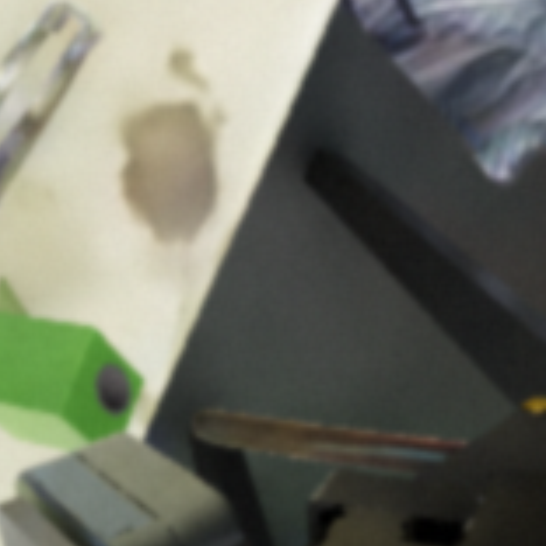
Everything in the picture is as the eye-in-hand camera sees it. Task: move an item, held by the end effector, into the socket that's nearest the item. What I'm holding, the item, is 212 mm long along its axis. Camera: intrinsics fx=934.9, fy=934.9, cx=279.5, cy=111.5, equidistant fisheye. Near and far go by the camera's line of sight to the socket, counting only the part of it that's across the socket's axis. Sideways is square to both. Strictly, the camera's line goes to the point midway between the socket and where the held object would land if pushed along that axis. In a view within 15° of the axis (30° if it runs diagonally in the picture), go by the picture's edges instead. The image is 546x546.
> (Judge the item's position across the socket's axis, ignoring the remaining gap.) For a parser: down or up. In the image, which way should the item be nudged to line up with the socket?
up
